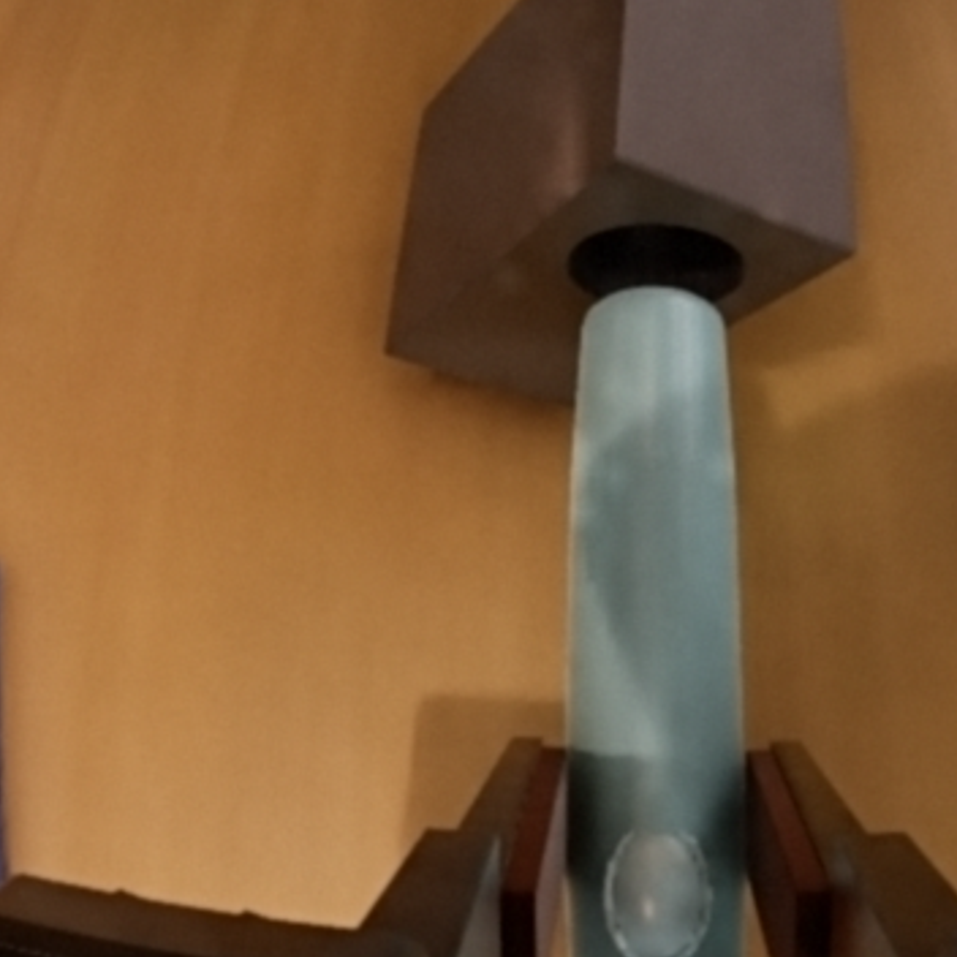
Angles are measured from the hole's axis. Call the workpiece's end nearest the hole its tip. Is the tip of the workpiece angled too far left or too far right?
Too far left
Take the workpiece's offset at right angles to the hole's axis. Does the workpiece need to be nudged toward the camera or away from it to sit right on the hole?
Away from it
